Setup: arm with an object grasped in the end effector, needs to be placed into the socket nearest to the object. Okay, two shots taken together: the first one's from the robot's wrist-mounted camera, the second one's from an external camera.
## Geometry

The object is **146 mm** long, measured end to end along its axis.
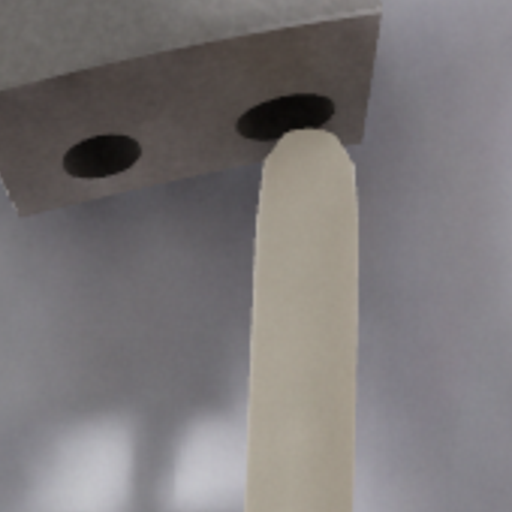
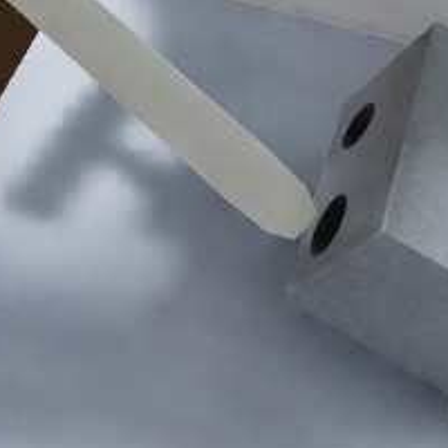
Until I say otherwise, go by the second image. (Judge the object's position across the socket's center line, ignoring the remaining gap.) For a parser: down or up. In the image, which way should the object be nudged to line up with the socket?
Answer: up
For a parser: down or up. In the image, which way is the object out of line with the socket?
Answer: down
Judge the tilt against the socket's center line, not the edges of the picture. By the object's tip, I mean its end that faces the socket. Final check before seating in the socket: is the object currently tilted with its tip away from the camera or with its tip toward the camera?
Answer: It is tilted with its tip 9° toward the camera.
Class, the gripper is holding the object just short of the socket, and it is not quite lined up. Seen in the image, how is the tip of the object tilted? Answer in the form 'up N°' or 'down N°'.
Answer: down 12°
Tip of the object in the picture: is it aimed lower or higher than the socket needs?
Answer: lower
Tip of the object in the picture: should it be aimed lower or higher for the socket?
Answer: higher
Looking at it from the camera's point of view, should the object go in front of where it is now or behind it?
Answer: behind
